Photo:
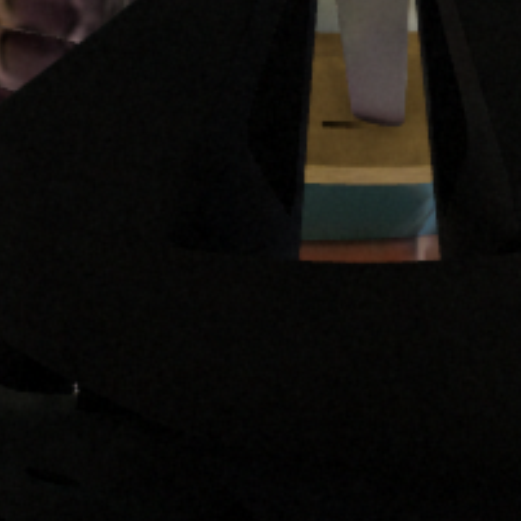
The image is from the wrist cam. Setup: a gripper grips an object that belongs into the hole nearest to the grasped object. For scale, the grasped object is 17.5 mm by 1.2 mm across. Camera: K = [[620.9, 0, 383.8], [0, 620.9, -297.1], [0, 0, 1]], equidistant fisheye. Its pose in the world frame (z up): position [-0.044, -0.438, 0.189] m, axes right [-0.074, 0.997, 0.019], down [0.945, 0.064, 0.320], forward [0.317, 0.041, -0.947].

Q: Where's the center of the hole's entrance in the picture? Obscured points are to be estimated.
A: (349, 124)

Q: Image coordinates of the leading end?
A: (378, 123)

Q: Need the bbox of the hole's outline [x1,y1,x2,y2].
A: [321, 120, 377, 128]

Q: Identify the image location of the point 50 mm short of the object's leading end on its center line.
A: (375, 63)

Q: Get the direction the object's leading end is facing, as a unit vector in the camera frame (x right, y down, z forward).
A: [0.01, 0.86, 0.52]

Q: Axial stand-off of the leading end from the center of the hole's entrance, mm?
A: Unclear from this far: about 0 to 14 mm. A closer look would help.

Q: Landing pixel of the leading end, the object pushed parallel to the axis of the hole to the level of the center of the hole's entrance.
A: (378, 124)

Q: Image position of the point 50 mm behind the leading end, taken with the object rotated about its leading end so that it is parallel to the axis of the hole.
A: (376, 73)

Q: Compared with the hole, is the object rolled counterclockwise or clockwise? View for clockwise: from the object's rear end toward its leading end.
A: clockwise

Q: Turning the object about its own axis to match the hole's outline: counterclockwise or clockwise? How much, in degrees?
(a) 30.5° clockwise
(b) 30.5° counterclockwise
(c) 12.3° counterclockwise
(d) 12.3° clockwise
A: c

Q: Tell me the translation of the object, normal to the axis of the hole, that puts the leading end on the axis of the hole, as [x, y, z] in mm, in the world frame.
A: [0.8, -9.8, 0.1]

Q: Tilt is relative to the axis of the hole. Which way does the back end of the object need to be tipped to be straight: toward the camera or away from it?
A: The back end needs to be tipped toward the camera.

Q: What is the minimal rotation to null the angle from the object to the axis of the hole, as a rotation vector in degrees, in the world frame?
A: [0, 4, 0]
